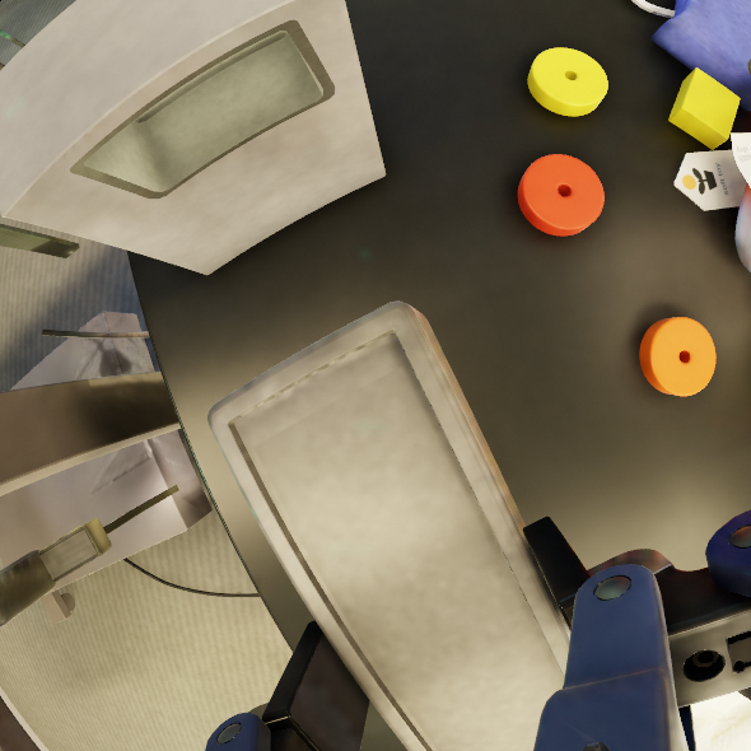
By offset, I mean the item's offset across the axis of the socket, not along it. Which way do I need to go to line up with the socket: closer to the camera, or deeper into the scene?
Closer to the camera.

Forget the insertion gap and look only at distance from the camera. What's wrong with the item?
Too far from the camera.

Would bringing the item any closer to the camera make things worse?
No

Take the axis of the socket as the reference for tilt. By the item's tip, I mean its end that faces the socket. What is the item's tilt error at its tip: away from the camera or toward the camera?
The tip is off by 2° away from the camera.

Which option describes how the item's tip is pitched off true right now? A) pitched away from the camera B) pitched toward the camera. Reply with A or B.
A

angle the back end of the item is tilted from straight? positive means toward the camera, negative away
+2°
